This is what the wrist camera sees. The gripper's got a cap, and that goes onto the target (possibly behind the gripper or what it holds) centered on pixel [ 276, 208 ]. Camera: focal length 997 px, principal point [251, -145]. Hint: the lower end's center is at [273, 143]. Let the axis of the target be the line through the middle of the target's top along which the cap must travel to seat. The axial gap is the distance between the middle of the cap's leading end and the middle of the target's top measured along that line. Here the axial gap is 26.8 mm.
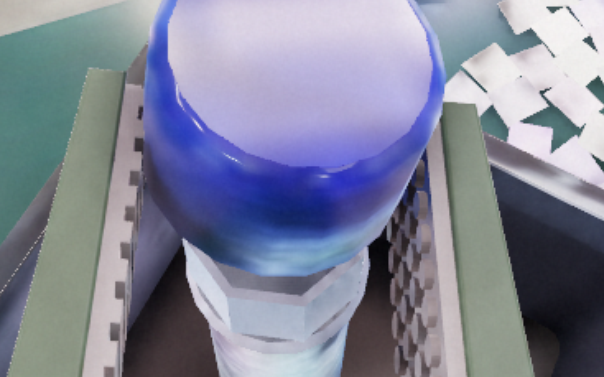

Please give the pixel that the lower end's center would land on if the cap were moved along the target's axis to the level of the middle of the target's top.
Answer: [275, 221]
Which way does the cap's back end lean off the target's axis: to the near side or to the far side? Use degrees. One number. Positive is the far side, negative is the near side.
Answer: 5
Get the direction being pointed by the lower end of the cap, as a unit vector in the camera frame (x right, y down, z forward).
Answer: [-0.13, 0.71, 0.69]
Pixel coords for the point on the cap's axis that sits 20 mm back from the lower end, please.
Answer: [298, 53]
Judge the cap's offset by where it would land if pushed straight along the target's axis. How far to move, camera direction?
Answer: 1.9 mm away from the camera.
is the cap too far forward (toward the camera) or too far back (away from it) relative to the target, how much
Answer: too far forward, 1.9 mm
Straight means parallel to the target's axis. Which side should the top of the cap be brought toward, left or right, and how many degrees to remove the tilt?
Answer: Left, 9°
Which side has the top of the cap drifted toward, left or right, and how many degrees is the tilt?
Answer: Right, 9°
